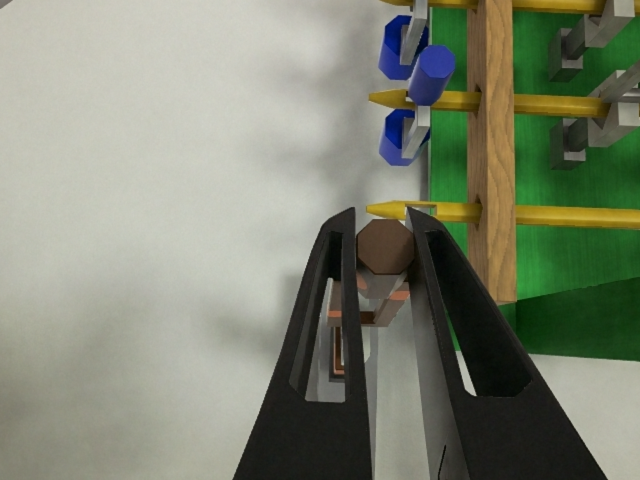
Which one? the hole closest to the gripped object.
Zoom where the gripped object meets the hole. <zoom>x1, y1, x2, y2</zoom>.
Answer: <zoom>270, 280, 410, 420</zoom>
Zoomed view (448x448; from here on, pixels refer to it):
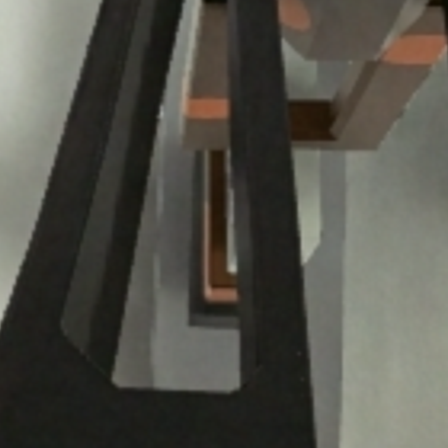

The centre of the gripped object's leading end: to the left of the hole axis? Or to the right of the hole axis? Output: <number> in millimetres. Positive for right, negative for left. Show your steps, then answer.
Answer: Leading end at (242, 224), hole at (247, 234)
Gap along the axis ≈ 13.9 mm
Pushed straight in, it lands at (236, 222)
Its miss has a component of 11.1 px left
Scale that way ≈ 7.25 px/mm
Offset = 11.1 / 7.25 = 1.5 mm
So: -1.5

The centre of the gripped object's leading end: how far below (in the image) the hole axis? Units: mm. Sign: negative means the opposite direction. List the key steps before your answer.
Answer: Leading end at (242, 224), hole at (247, 234)
Gap along the axis ≈ 13.9 mm
Pushed straight in, it lands at (236, 222)
Its miss has a component of 11.6 px toward the top of the picture
Scale that way ≈ 7.39 px/mm
Offset = 11.6 / 7.39 = 1.6 mm
So: -1.6

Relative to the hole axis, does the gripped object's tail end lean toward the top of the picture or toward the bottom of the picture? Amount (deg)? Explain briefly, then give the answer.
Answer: Leading end at (242, 224)
50 mm back along its center line: (271, 148)
If it were straight, that would be at (268, 233)
The difference has a component of 84.7 px toward the top of the picture
At about 9.73 px/mm, that's 84.7 / 9.73 = 8.7 mm
Its tail end leans asin(8.7 / 50) = 10° that way, so its leading end points toward the bottom of the picture
So: up, 10 deg

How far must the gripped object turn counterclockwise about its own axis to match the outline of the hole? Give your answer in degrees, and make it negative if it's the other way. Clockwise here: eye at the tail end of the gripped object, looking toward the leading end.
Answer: -2

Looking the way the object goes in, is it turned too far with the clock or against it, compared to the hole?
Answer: Against it
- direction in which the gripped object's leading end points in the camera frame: [-0.02, 0.34, 0.94]
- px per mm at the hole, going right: 7.3
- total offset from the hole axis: 2.2 mm
